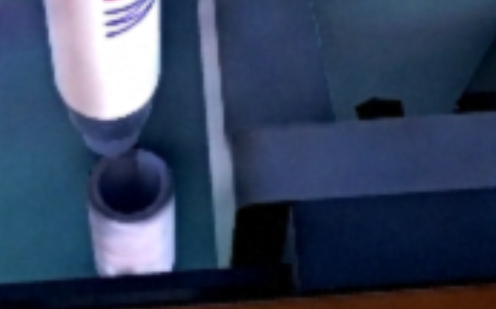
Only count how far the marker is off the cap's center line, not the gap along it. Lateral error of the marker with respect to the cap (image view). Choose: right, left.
Left
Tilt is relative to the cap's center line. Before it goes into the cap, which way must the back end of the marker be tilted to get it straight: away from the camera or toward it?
The back end must be tilted 9° away from the camera.
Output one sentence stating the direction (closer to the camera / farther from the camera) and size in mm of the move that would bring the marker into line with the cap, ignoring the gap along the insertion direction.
Move it 2 mm closer to the camera.
